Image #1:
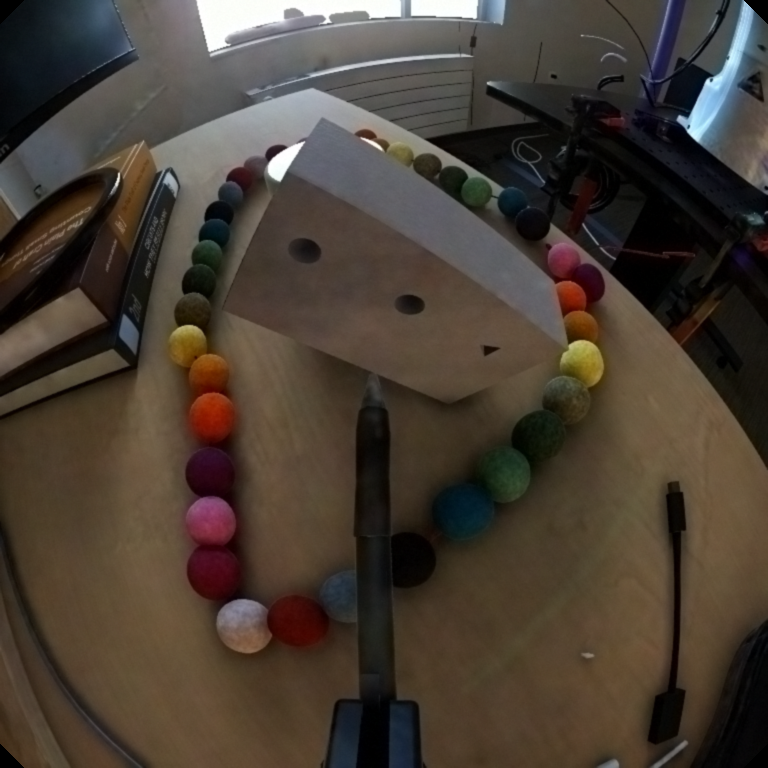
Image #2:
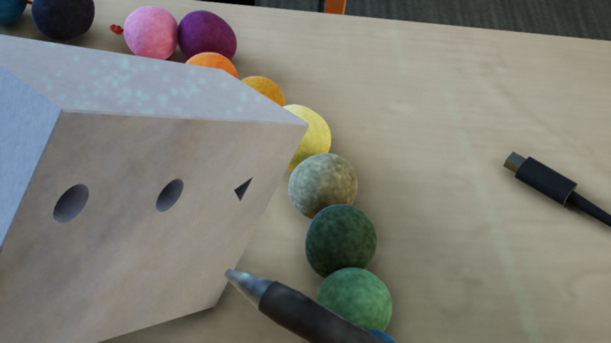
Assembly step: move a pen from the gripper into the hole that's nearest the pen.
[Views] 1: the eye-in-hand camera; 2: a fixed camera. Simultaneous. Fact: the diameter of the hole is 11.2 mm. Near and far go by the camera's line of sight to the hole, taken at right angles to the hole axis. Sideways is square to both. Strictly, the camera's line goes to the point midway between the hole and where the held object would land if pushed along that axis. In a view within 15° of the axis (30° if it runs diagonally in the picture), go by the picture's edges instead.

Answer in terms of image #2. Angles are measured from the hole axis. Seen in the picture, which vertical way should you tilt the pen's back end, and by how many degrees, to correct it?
Down, 6°
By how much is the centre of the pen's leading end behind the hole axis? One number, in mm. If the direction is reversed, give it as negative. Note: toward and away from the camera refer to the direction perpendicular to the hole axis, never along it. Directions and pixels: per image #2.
-5.4
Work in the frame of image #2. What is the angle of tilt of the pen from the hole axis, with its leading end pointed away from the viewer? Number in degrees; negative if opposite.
-3
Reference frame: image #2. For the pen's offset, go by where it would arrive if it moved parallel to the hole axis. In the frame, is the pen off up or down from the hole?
down
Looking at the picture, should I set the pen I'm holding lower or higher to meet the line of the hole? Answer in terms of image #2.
higher
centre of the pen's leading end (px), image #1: (373, 374)
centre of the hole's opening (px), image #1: (409, 305)
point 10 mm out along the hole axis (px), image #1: (407, 326)
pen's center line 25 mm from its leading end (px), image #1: (373, 450)
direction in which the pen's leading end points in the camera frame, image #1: [-0.02, -0.88, 0.47]
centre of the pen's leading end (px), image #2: (226, 272)
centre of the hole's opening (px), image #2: (169, 195)
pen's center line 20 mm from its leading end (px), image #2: (290, 308)
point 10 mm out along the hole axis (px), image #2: (195, 213)
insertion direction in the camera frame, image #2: [-0.78, -0.51, 0.36]
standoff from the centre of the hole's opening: 30.0 mm
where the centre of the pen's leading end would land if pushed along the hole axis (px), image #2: (145, 213)
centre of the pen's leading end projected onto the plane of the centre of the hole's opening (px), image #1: (383, 302)
